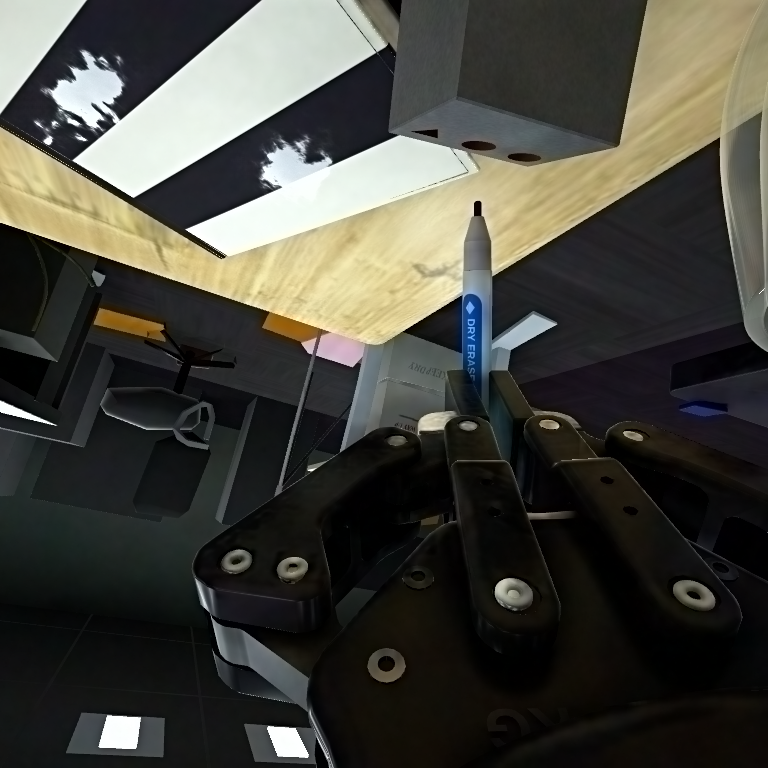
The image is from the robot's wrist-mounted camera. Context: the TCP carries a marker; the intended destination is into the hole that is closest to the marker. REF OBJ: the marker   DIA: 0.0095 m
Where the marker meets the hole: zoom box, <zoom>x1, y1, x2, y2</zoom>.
<zoom>340, 70, 590, 320</zoom>
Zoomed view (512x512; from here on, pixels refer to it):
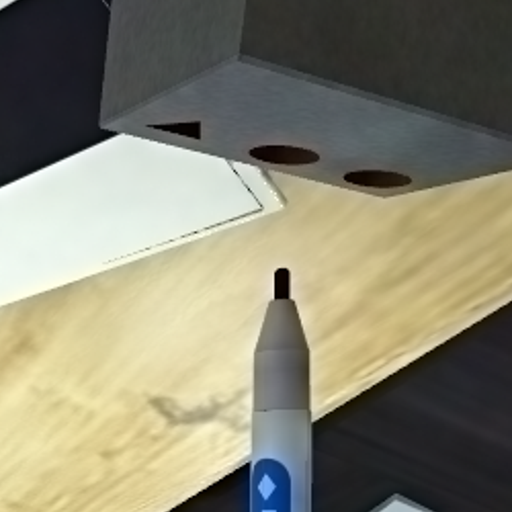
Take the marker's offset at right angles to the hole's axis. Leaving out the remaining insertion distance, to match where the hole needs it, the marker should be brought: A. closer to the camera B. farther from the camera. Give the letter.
A
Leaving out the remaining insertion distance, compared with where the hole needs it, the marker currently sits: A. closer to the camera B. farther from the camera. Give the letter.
B
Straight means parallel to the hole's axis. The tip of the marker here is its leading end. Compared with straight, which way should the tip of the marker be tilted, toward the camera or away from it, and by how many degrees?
Toward the camera, 4°
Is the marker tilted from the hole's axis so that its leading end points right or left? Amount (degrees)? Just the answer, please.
8 deg left
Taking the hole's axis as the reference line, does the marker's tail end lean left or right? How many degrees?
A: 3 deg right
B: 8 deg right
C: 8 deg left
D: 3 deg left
B
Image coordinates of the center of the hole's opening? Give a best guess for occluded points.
x=284, y=155
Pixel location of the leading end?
x=282, y=268
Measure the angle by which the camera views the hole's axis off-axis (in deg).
76
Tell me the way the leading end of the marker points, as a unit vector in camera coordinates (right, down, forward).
[-0.02, -0.99, -0.12]
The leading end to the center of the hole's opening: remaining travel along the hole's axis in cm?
1.56 cm
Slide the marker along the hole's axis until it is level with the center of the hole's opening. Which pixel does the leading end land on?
x=297, y=160
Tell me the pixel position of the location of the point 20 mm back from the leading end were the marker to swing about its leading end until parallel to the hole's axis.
x=263, y=399
